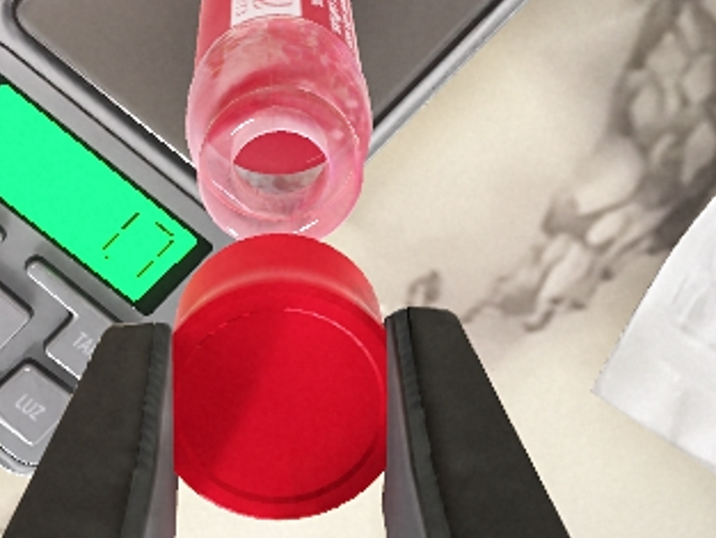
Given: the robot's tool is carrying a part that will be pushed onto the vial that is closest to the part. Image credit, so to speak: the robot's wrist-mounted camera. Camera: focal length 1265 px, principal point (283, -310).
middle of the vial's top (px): (280, 179)
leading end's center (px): (278, 327)
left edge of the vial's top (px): (196, 182)
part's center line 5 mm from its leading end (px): (279, 370)
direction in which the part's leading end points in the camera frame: [-0.01, -0.12, 0.99]
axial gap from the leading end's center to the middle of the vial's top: 20.7 mm
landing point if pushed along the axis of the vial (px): (275, 177)
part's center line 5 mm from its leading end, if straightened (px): (279, 373)

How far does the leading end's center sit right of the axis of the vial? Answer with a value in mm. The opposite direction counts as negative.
-0.5

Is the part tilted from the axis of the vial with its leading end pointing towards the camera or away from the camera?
away

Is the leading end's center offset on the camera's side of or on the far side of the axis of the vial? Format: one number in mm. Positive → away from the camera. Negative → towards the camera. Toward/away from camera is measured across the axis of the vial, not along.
-0.2
